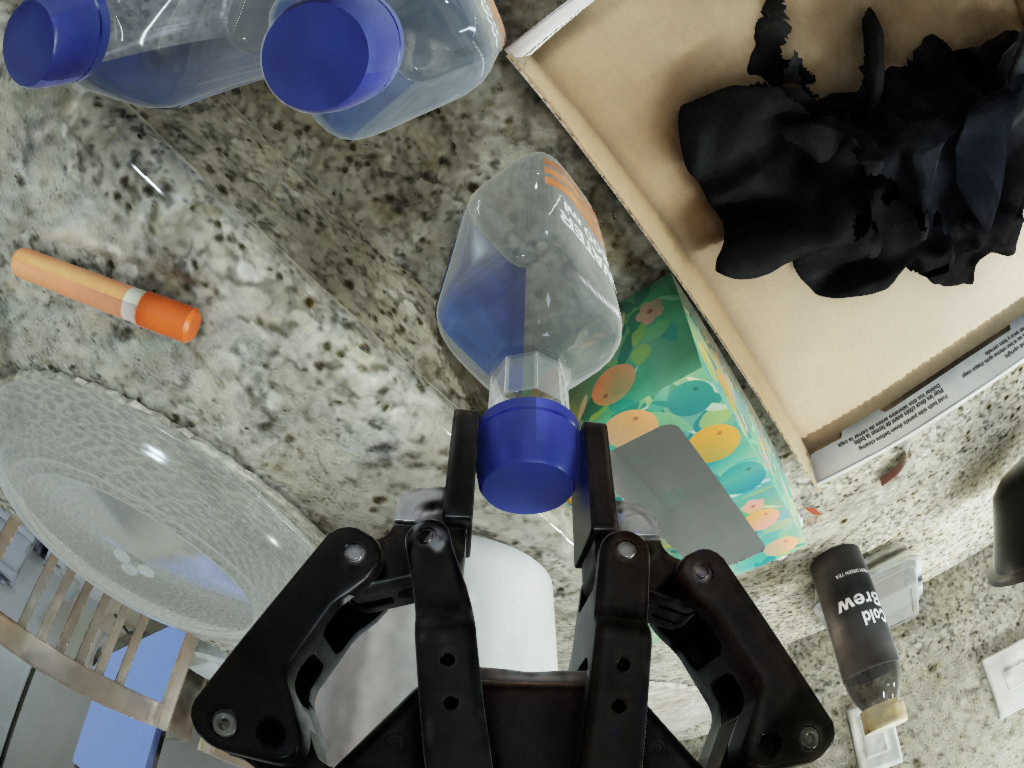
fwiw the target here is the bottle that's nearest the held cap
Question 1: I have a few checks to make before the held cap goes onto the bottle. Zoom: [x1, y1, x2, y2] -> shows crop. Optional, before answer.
[420, 340, 620, 540]
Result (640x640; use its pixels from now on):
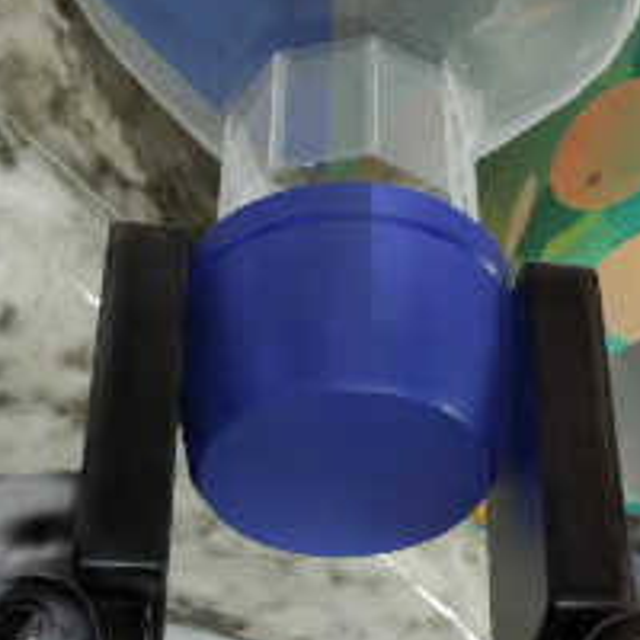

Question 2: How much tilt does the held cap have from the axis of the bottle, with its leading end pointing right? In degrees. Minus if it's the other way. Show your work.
Leading end at (343,293)
20 mm back along its center line: (345,465)
If it were straight, that would be at (341,457)
The difference has a component of 4.1 px right
At about 11.62 px/mm, that's 4.1 / 11.62 = 0.4 mm
Its rear end leans asin(0.4 / 20) = 1° that way, so its leading end points left
=> -1

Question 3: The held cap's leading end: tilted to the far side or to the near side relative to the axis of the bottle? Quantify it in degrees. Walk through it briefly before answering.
Leading end at (343,293)
20 mm back along its center line: (345,465)
If it were straight, that would be at (341,457)
The difference has a component of 8.6 px to the far side
At about 7.34 px/mm, that's 8.6 / 7.34 = 1.2 mm
Its rear end leans asin(1.2 / 20) = 3° that way, so its leading end points to the near side
=> Near side, 3°

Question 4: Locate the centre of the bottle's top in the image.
(349,244)

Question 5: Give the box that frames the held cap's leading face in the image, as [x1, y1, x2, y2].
[175, 173, 511, 396]

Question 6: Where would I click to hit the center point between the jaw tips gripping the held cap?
(344,316)

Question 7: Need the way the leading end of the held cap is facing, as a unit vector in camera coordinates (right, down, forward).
[0.01, -0.68, 0.73]

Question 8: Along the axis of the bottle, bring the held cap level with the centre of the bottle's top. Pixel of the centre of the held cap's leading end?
(344,243)

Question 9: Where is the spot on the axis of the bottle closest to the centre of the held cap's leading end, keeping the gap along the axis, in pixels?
(349,294)

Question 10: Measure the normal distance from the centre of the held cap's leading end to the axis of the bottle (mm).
0.5 mm
